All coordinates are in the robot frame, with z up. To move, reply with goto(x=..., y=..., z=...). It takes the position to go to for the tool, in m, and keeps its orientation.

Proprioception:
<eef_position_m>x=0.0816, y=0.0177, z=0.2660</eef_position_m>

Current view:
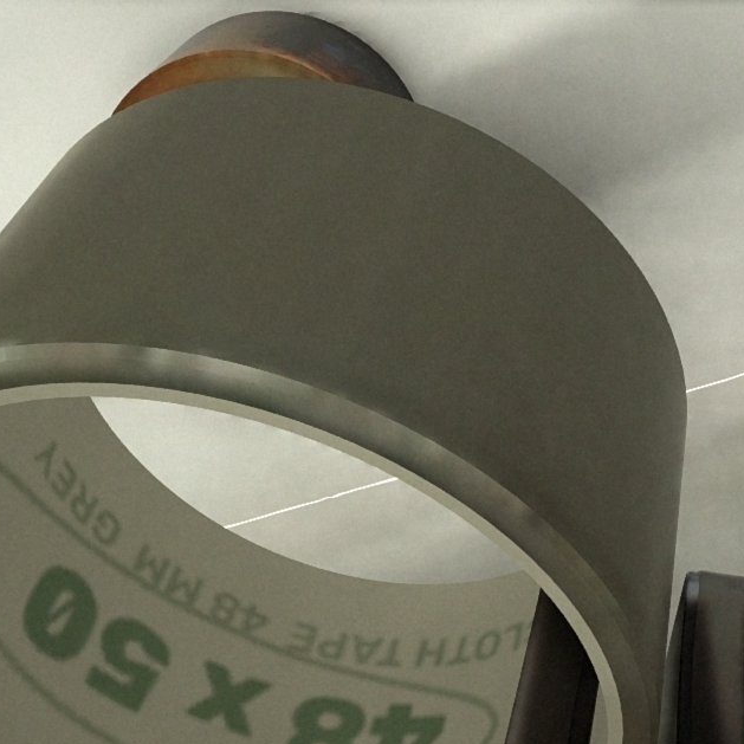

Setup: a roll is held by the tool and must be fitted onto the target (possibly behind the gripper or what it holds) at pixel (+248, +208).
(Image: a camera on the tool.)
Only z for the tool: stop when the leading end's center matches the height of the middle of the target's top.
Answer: goto(x=0.0816, y=0.0177, z=0.2293)
